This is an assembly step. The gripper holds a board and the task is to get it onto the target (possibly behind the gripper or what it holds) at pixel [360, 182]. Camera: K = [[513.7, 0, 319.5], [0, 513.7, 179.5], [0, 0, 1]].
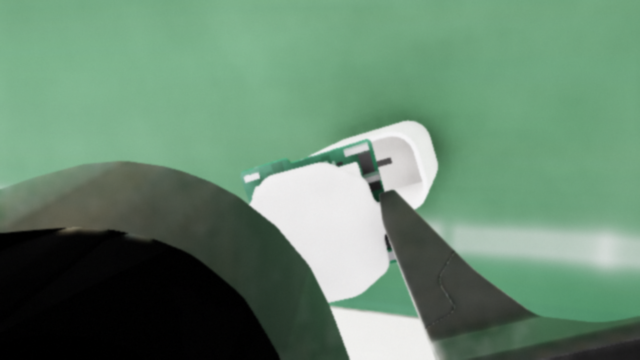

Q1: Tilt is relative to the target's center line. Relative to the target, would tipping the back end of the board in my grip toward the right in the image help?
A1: No
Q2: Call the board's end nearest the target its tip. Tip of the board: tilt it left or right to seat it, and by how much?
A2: Right by 13°
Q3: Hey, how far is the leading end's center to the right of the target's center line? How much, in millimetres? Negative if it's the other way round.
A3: -2
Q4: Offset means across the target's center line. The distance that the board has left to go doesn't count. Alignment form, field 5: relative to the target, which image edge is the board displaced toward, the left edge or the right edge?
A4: Left edge
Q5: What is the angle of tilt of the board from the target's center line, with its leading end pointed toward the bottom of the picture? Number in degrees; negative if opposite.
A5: -7
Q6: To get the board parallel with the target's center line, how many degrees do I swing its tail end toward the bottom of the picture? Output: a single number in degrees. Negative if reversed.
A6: -7
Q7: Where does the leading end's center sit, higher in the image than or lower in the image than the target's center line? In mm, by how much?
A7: lower, 3 mm
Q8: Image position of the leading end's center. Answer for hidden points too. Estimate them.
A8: [323, 220]
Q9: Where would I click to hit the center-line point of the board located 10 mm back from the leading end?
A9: [321, 235]
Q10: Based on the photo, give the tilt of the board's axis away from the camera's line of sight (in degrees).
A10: 23 deg
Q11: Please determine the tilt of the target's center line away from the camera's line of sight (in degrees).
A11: 17 deg
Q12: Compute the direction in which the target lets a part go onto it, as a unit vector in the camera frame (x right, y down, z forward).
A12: [0.29, -0.19, 0.94]
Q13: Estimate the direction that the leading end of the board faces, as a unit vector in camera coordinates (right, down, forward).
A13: [0.07, -0.31, 0.95]
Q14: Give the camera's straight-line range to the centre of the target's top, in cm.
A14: 17.3 cm
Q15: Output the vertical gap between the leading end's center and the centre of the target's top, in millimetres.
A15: 37 mm
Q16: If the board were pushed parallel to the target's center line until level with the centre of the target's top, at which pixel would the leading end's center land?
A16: [354, 190]
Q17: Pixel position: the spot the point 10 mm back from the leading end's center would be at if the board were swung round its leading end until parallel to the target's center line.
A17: [312, 230]
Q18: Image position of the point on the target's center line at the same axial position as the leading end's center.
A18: [331, 209]
